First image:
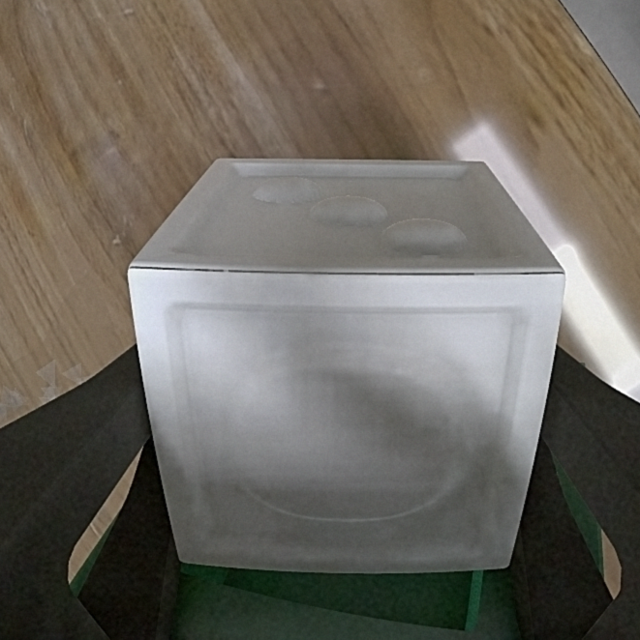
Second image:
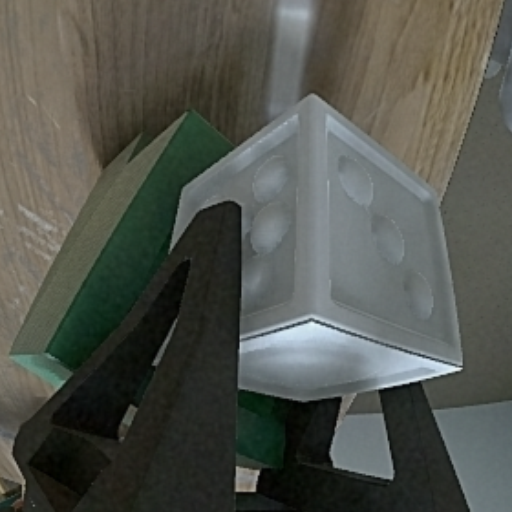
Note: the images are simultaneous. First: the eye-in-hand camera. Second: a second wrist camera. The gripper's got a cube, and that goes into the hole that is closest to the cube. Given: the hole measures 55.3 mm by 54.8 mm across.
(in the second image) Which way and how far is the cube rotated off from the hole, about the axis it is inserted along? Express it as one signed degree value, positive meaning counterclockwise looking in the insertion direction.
+13°

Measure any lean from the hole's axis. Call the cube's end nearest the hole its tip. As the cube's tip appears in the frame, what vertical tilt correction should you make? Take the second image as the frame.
Tip tilted up

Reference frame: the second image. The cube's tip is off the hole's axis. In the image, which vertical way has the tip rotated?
Down

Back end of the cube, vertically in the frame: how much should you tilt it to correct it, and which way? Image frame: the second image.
4°, down

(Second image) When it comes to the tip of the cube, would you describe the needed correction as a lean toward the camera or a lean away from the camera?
Away

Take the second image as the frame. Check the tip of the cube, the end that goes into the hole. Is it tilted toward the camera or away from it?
Toward the camera

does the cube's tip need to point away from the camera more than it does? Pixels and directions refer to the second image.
yes
